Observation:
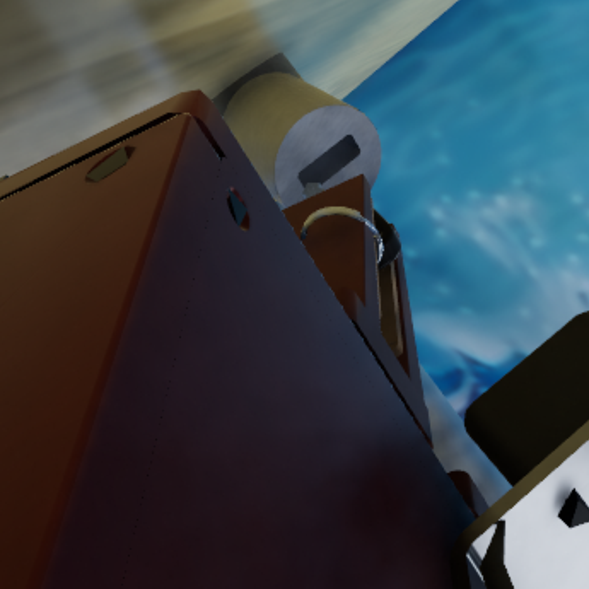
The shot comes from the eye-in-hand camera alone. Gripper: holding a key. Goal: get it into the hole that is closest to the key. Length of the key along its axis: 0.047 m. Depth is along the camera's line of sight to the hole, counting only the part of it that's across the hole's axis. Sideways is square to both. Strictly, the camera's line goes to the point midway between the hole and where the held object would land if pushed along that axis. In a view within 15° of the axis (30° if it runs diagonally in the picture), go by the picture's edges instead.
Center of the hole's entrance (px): (329, 163)
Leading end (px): (308, 185)
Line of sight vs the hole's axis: 33°
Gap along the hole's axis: 3 mm
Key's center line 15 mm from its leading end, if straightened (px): (336, 206)
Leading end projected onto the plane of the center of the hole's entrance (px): (304, 181)
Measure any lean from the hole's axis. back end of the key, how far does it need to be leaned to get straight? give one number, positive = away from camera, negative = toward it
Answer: +8°
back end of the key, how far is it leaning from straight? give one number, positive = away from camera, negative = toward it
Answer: -8°
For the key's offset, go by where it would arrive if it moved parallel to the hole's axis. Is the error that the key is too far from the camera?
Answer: No
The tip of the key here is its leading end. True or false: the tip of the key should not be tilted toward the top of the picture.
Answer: True
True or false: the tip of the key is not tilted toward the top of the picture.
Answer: False
